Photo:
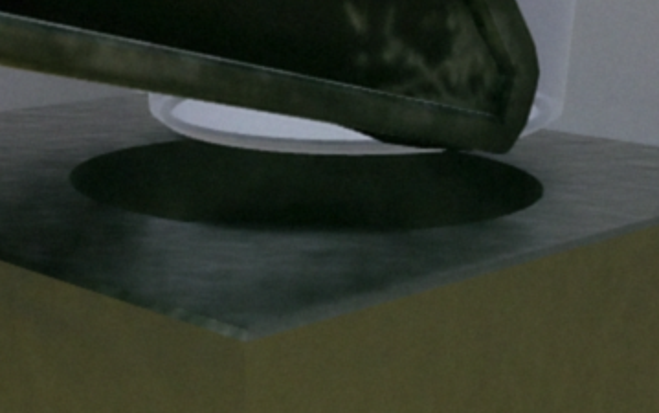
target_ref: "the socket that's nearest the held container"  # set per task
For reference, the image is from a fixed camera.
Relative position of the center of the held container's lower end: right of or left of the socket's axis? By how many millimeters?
6 mm right
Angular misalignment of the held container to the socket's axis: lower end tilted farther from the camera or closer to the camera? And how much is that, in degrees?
1 degree farther
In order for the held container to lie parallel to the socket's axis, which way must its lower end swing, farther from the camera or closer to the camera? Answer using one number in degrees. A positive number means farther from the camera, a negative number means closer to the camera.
-1
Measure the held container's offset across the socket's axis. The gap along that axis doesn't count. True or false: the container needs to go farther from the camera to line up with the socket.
False
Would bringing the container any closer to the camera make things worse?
No
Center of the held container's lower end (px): (351, 115)
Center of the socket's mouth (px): (300, 176)
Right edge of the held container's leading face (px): (560, 115)
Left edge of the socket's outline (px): (72, 170)
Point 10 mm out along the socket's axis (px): (302, 95)
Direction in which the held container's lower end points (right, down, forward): [0.04, 0.98, 0.17]
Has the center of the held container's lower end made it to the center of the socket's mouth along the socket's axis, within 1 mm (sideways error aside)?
No
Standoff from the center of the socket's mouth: 4 mm
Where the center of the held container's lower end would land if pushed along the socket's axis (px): (350, 147)
